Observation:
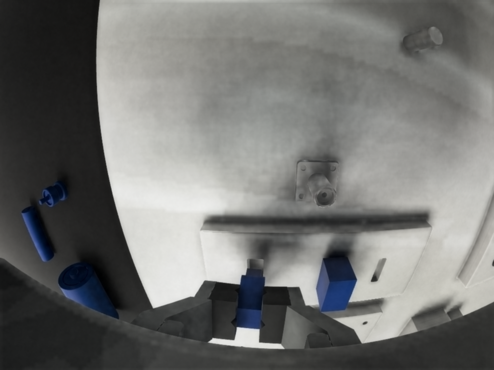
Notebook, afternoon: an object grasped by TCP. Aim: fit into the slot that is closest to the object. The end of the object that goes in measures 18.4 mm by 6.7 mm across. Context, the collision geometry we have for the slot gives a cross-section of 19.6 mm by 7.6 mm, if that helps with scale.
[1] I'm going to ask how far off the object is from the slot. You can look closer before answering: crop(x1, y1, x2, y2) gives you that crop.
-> crop(190, 210, 330, 350)
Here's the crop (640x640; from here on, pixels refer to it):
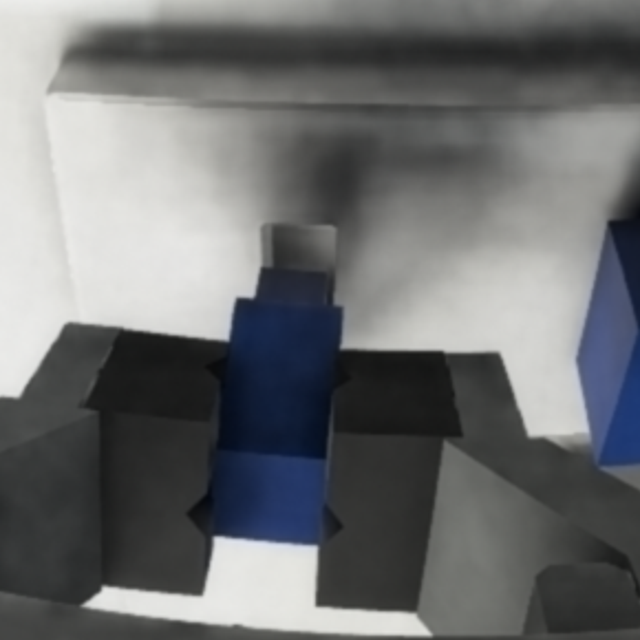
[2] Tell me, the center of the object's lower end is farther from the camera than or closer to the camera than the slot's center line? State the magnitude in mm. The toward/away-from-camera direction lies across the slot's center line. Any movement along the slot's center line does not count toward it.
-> 2 mm farther
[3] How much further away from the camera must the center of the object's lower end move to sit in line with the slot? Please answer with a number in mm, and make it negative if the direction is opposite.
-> -2
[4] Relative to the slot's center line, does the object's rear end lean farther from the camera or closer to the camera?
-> closer
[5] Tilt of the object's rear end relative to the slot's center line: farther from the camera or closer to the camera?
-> closer
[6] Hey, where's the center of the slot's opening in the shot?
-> (299, 294)
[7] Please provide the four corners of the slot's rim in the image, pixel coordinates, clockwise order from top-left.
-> (260, 223), (336, 225), (333, 356), (265, 353)
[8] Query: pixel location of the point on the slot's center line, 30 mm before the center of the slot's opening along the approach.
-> (276, 530)
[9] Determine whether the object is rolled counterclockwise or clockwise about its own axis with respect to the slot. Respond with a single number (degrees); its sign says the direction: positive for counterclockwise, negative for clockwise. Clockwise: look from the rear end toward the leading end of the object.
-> -4
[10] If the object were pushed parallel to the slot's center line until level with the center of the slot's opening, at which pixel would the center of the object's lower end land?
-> (291, 309)
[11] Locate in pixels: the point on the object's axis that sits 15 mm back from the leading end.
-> (277, 430)
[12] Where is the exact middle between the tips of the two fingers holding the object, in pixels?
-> (279, 403)
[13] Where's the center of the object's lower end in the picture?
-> (287, 347)
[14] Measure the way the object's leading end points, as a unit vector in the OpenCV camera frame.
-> [0.08, -0.09, 0.99]
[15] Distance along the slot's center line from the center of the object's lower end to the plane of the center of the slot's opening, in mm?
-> 6 mm
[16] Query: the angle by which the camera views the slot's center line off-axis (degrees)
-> 44
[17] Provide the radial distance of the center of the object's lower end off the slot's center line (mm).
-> 3
